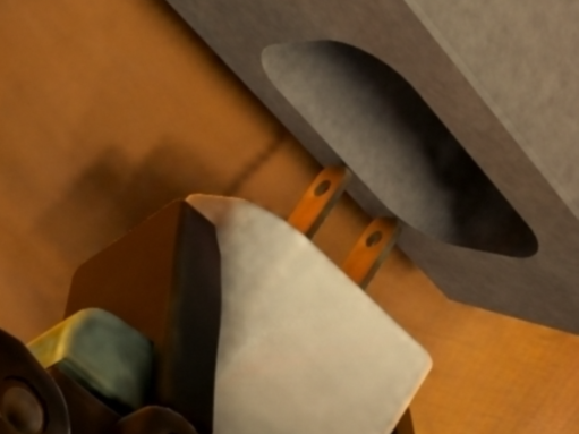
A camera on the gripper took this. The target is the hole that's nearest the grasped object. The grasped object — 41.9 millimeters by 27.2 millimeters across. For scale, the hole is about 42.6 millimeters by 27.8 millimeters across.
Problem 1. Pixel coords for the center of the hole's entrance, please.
x=396, y=154

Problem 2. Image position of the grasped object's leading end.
x=366, y=194

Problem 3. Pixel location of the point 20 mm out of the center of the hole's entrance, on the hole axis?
x=309, y=274

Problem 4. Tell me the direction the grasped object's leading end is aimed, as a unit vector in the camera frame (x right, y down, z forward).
[0.57, -0.80, 0.19]

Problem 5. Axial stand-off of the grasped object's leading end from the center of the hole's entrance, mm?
0.2 mm

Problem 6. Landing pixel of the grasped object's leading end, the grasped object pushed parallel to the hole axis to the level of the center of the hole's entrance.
x=367, y=192

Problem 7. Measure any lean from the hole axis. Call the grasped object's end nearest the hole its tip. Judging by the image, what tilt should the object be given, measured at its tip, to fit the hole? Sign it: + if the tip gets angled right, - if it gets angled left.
2°

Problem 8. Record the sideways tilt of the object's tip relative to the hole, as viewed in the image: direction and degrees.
Left, 2°

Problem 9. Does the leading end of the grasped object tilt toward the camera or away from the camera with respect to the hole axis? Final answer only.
away

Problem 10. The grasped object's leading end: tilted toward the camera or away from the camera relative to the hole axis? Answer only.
away

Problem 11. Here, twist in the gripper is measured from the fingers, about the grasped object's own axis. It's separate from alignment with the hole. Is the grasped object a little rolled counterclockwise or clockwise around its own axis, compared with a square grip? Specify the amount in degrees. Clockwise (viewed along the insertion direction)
counterclockwise, 2°

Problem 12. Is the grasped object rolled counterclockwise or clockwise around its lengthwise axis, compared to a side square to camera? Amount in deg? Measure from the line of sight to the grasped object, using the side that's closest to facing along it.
clockwise, 34°

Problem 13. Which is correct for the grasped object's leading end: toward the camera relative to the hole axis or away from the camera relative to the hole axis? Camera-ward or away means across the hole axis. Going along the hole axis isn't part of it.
away

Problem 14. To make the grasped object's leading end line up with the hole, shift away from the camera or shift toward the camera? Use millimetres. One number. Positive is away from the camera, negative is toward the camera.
-18.7
